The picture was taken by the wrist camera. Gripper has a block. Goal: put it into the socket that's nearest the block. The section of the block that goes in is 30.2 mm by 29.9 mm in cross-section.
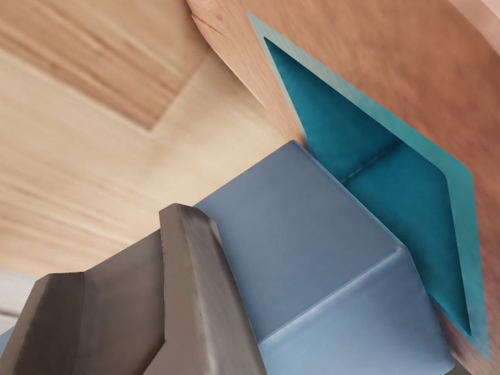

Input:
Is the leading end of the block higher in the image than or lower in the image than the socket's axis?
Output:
lower
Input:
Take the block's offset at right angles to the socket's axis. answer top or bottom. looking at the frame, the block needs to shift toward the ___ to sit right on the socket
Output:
top
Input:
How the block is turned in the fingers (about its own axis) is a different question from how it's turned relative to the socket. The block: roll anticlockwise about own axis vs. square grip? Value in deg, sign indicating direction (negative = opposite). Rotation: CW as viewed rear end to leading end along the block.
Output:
+6
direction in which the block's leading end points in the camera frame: [0.83, -0.56, 0.01]
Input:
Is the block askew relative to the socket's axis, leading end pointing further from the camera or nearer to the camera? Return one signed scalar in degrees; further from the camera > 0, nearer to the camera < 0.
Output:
-1
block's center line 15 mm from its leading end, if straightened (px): (292, 301)
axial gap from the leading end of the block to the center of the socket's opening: 1 mm
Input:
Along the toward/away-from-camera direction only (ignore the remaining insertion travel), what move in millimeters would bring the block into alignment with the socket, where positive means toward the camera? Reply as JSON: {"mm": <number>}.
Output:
{"mm": 19}
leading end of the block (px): (372, 246)
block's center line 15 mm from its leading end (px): (291, 300)
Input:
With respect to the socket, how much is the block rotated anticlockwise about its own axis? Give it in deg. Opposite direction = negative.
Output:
+7
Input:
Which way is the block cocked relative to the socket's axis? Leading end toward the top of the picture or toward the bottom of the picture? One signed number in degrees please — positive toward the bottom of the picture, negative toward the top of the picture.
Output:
+1
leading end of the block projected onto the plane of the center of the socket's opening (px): (375, 244)
